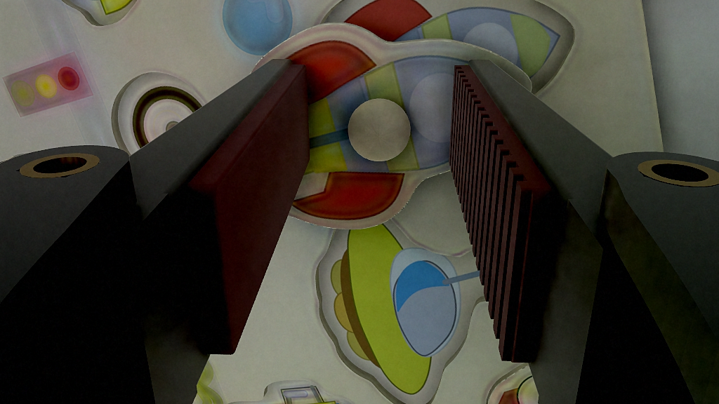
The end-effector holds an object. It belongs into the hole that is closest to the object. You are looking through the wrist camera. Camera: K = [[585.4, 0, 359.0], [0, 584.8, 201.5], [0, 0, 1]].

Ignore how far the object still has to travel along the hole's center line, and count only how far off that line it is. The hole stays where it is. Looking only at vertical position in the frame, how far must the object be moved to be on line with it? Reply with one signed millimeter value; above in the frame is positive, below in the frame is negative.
+8.7 mm
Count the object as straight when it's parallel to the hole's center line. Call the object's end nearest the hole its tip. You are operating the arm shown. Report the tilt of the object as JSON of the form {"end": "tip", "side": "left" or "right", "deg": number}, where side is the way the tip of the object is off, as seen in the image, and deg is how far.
{"end": "tip", "side": "left", "deg": 10.9}
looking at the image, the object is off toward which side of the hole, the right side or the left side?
the left side
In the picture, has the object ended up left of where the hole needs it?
Yes
